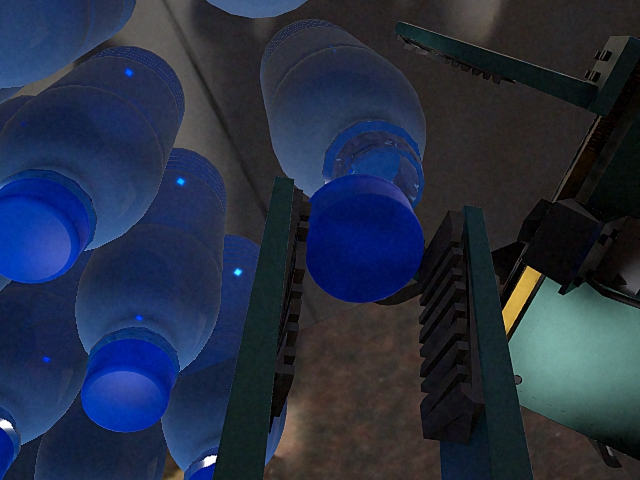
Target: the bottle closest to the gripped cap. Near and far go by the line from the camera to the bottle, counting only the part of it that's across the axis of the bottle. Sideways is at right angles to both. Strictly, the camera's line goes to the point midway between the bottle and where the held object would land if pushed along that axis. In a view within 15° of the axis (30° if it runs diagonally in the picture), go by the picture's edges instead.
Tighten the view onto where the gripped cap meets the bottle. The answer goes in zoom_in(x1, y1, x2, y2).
zoom_in(250, 20, 560, 330)
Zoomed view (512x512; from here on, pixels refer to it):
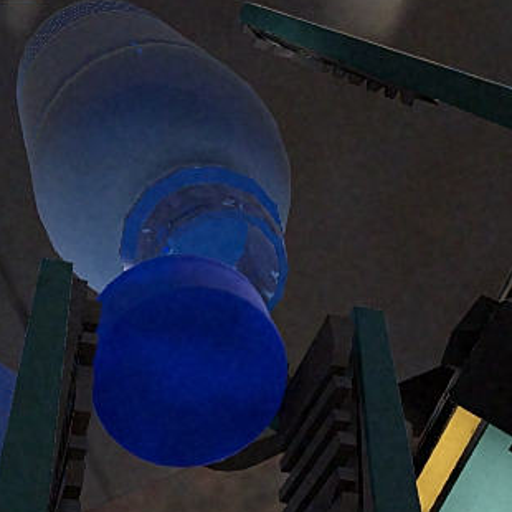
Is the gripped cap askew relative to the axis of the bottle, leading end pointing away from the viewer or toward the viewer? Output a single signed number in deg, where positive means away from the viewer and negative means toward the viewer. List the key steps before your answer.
Leading end at (176, 344)
10 mm back along its center line: (187, 374)
If it were straight, that would be at (188, 373)
The difference has a component of 0.7 px away from the viewer
At about 6.22 px/mm, that's 0.7 / 6.22 = 0.1 mm
Its tail end leans asin(0.1 / 10) = 1° that way, so its leading end points toward the viewer
=> -1
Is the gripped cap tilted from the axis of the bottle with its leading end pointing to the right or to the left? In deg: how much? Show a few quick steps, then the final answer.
Leading end at (176, 344)
10 mm back along its center line: (187, 374)
If it were straight, that would be at (188, 373)
The difference has a component of 1.4 px to the left
At about 7.02 px/mm, that's 1.4 / 7.02 = 0.2 mm
Its tail end leans asin(0.2 / 10) = 1° that way, so its leading end points to the right
=> 1° right
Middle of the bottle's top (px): (221, 275)
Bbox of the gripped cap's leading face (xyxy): [80, 254, 270, 427]
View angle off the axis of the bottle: 24°
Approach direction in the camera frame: [-0.12, -0.42, 0.90]
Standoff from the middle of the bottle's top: 25.4 mm
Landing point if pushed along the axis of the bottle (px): (150, 286)
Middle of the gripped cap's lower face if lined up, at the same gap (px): (257, 332)
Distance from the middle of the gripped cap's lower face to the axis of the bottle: 12.6 mm
